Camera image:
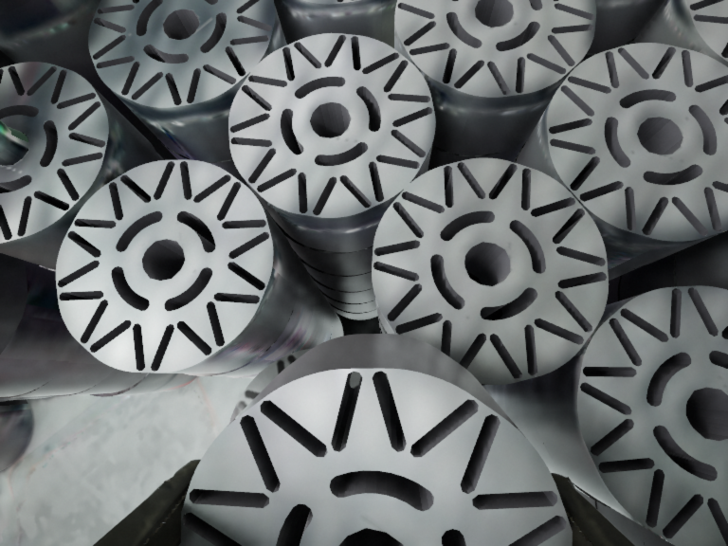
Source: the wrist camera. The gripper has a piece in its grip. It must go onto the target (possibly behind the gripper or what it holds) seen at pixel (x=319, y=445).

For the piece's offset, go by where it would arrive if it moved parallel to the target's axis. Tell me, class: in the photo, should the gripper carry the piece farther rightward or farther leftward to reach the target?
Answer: It should carry it farther leftward.
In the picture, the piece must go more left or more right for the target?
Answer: More left
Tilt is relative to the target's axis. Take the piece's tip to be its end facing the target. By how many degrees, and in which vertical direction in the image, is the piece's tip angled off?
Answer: 14° up
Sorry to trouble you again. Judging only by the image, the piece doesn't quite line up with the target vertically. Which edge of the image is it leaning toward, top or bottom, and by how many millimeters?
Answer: Top, 1.9 mm
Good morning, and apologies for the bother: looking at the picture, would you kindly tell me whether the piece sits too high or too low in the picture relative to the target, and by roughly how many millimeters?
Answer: Too high, by 1.9 mm
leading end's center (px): (375, 464)
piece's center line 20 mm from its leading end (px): (373, 504)
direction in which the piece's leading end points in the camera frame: [0.05, -0.01, 1.00]
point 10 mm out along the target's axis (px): (315, 450)
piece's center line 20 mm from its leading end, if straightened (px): (372, 482)
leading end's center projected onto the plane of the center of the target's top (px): (378, 440)
